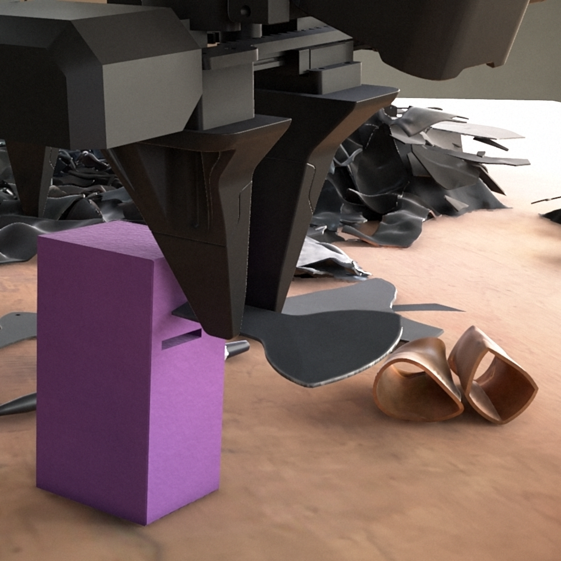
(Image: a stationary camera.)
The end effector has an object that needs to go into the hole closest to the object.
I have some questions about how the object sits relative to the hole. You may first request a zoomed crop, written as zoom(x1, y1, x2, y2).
zoom(140, 170, 390, 420)
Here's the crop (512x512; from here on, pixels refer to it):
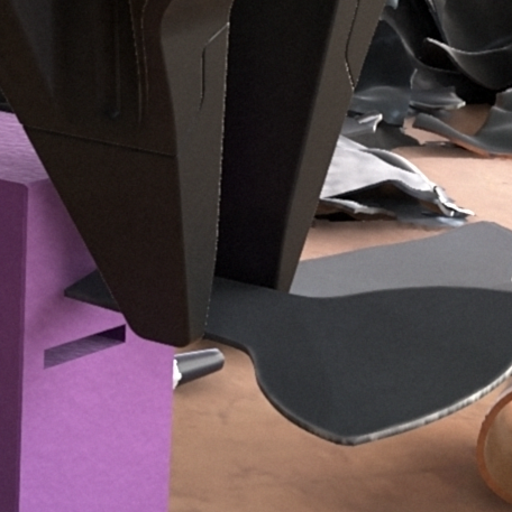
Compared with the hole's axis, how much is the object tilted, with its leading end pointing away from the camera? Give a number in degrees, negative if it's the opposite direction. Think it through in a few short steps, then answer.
If it were straight, the object would be seen about 54° from end-on
It's seen about 52° from end-on
Its rear end leans 54 - 52 = 2° closer to the camera, so its leading end points farther from the camera
Answer: 2
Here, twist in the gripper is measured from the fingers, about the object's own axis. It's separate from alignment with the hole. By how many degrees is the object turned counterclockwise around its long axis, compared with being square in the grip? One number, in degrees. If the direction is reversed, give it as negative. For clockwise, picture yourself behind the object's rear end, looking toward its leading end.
8
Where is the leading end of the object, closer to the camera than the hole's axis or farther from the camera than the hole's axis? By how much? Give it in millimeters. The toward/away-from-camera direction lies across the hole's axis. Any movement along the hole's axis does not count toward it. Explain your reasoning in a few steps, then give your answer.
Leading end at (92, 275), hole at (85, 346)
Gap along the axis ≈ 0.7 mm
Pushed straight in, it lands at (88, 274)
Its miss has a component of 14.3 px closer to the camera
Scale that way ≈ 3.84 px/mm
Offset = 14.3 / 3.84 = 3.7 mm
Answer: Closer, 3.7 mm
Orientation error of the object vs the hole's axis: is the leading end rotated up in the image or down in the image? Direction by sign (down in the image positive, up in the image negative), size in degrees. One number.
-1
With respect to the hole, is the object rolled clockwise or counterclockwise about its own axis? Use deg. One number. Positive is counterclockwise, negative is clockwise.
13
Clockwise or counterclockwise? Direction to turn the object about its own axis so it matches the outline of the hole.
Clockwise
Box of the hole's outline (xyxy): [43, 323, 126, 369]
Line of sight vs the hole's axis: 54 degrees
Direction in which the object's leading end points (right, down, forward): [-0.81, -0.19, 0.56]
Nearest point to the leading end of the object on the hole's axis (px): (89, 347)
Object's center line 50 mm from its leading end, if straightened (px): (367, 338)
